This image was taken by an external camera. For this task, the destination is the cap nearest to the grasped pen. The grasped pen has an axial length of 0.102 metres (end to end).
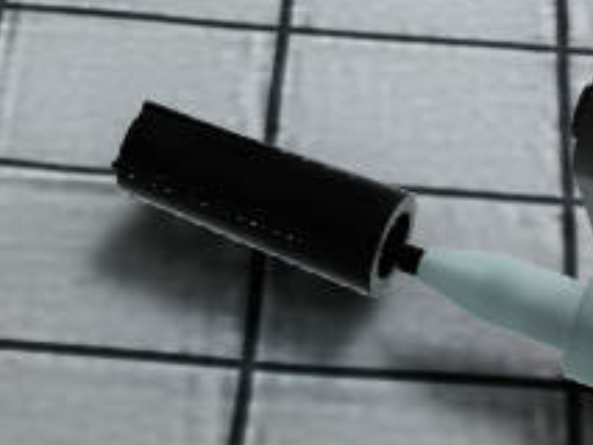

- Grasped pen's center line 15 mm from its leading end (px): (501, 291)
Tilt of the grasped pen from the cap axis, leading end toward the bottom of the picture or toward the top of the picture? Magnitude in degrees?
1° down
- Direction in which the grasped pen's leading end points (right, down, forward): [-0.91, -0.33, 0.27]
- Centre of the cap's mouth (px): (393, 245)
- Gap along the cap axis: 2 mm
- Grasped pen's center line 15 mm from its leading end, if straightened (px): (500, 293)
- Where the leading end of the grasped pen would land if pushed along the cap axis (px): (388, 251)
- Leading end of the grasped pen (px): (402, 256)
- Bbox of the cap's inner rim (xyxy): [377, 211, 409, 279]
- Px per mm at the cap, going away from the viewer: 1.8
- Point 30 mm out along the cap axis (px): (590, 320)
